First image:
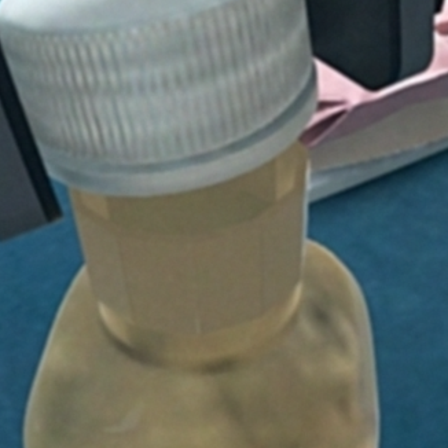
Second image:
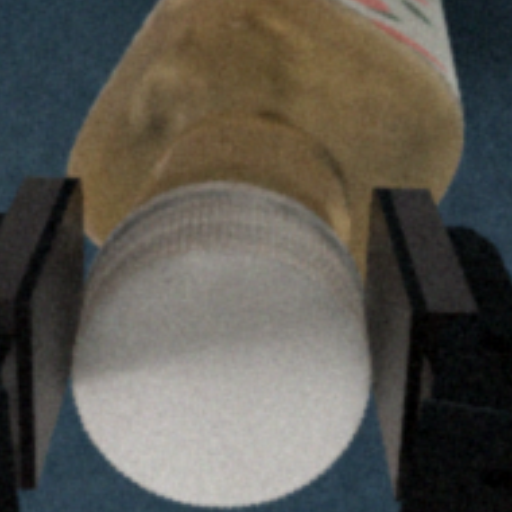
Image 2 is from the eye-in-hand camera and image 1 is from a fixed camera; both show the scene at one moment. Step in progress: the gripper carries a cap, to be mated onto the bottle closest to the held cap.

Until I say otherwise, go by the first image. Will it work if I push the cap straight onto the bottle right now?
Not yet. Swing the cap's rear end 6° to the right, pivoting on its leading end. Move the cap 1.1 mm to the right and 2.9 mm nearer to the camera. Then push it straight on.
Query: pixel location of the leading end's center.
[172, 103]
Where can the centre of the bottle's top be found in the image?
[186, 163]
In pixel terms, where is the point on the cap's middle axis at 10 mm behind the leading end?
[156, 33]
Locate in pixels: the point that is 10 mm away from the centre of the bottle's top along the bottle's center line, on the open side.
[179, 95]
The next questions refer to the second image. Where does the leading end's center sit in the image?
[223, 313]
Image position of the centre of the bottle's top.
[230, 269]
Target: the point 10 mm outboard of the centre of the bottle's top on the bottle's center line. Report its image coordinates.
[221, 300]
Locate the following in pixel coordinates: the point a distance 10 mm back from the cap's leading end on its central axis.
[222, 349]
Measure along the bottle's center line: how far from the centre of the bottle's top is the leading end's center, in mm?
7.5 mm
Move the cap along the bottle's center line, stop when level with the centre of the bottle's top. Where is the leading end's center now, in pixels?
[230, 289]
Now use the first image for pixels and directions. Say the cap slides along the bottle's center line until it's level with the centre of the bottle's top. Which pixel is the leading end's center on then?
[177, 152]
